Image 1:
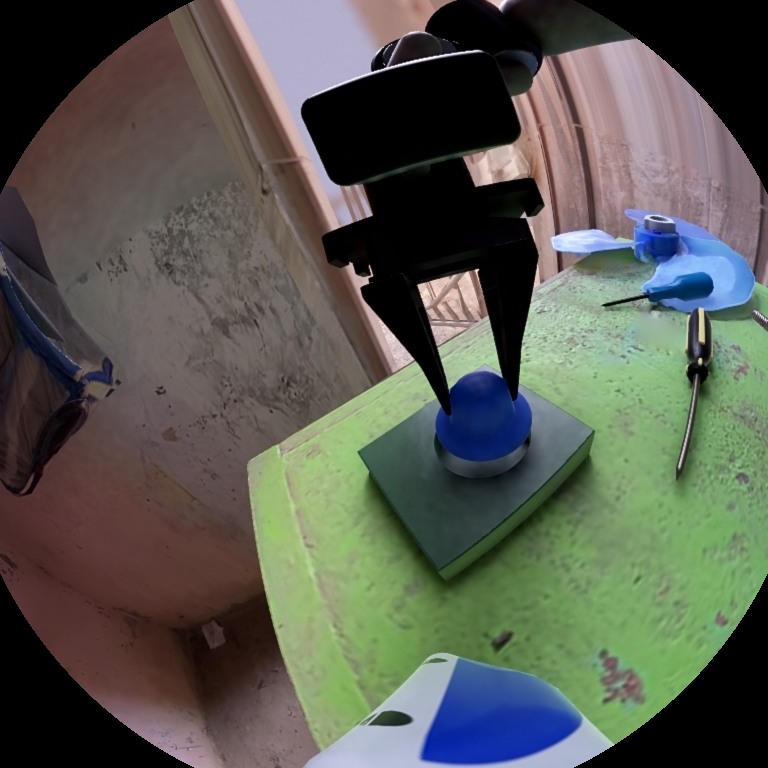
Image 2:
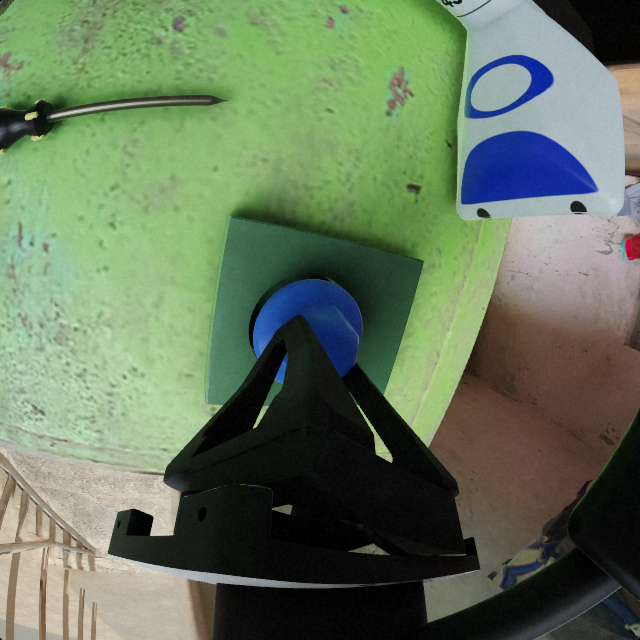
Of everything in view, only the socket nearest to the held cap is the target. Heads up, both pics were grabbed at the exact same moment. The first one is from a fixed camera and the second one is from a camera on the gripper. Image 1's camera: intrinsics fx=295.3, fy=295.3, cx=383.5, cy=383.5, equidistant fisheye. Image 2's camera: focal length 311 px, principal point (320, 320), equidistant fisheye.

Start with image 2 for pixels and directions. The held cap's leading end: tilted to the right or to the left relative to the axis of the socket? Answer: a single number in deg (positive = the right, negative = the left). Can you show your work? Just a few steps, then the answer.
Leading end at (309, 334)
20 mm back along its center line: (324, 351)
If it were straight, that would be at (324, 351)
The difference has a component of 0.6 px to the left
At about 2.15 px/mm, that's 0.6 / 2.15 = 0.3 mm
Its rear end leans asin(0.3 / 20) = 1° that way, so its leading end points to the right
So: 1

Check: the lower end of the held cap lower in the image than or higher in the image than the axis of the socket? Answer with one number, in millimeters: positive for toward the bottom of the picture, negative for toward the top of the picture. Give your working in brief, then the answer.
Leading end at (309, 334), socket at (304, 329)
Gap along the axis ≈ 12.8 mm
Pushed straight in, it lands at (301, 326)
Its miss has a component of 3.3 px toward the top of the picture
Scale that way ≈ 1.75 px/mm
Offset = 3.3 / 1.75 = 1.9 mm
So: -1.9

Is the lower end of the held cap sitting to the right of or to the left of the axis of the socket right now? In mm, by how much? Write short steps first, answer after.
Leading end at (309, 334), socket at (304, 329)
Gap along the axis ≈ 12.8 mm
Pushed straight in, it lands at (301, 326)
Its miss has a component of 3.0 px to the left
Scale that way ≈ 1.8 px/mm
Offset = 3.0 / 1.8 = 1.7 mm
So: Left, 1.7 mm
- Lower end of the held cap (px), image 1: (483, 420)
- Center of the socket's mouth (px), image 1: (481, 434)
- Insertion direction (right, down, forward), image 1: [0.35, 0.73, 0.58]
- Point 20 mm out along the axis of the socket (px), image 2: (317, 343)
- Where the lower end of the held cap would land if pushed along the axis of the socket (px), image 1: (486, 434)
